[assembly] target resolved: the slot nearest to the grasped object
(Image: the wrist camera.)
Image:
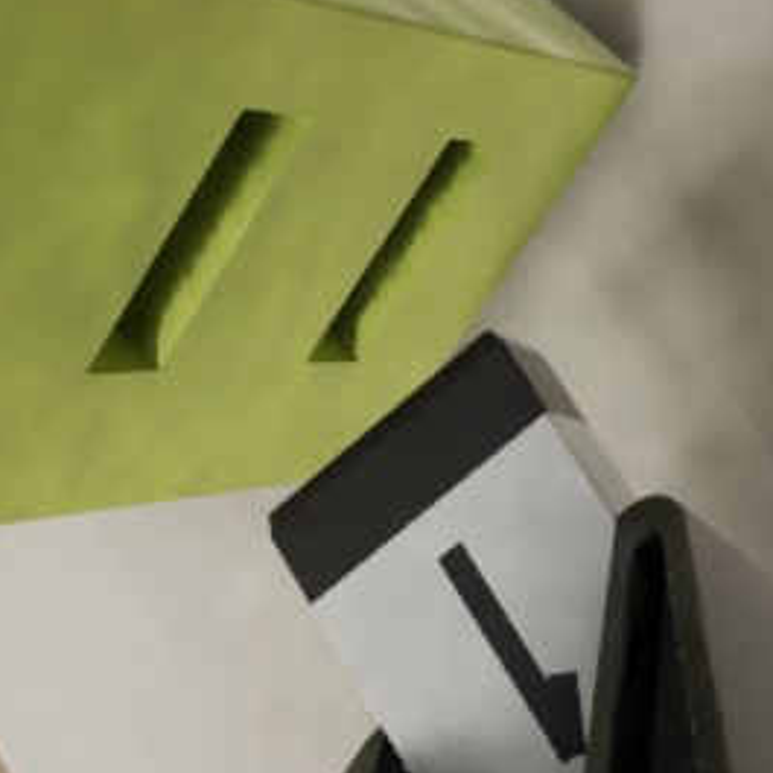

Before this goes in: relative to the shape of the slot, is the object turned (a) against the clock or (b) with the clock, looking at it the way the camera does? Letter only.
b
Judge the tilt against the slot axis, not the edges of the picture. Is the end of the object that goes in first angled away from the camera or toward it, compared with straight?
away
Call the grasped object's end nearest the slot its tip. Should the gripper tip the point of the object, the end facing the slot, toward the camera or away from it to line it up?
Toward the camera
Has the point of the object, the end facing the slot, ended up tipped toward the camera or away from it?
Away from it
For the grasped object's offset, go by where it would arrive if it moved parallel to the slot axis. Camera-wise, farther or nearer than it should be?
Nearer
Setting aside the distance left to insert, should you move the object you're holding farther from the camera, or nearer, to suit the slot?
Farther
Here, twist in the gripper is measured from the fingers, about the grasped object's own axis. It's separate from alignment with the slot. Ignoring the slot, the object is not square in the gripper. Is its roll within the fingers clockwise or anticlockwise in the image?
Clockwise
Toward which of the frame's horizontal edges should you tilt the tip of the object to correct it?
Toward the bottom edge
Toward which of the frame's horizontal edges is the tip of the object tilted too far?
Toward the top edge
